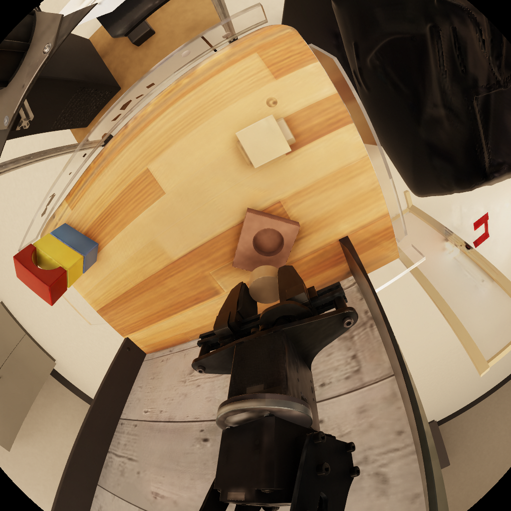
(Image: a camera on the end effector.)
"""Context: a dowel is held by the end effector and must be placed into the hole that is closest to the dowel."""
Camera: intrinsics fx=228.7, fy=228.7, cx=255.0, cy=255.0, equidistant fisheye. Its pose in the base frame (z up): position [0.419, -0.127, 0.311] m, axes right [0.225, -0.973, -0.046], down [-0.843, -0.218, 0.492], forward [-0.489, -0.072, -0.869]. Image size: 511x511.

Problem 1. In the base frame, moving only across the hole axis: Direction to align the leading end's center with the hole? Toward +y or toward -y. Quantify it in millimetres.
+y, 2.4 mm
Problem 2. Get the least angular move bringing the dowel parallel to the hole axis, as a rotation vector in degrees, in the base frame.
[-3, 1, 0]
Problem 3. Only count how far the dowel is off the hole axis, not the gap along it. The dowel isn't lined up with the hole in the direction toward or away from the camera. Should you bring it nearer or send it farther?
Nearer
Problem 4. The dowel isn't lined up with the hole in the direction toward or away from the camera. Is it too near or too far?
Too far
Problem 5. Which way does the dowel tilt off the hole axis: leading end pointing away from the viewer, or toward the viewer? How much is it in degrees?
Toward, 1°
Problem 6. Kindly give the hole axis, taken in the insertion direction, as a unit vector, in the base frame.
[0.00, 0.00, -1.00]
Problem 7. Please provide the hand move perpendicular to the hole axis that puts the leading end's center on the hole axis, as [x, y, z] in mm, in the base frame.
[15.9, 2.4, 0.0]
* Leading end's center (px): (266, 279)
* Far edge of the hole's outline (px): (268, 256)
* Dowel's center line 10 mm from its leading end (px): (266, 287)
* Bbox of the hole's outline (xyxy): [252, 228, 284, 256]
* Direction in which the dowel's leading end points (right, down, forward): [-0.01, -0.51, 0.86]
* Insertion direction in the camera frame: [0.05, -0.49, 0.87]
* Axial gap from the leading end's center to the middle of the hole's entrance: 32.2 mm
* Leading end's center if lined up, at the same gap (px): (268, 261)
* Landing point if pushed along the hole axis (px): (266, 258)
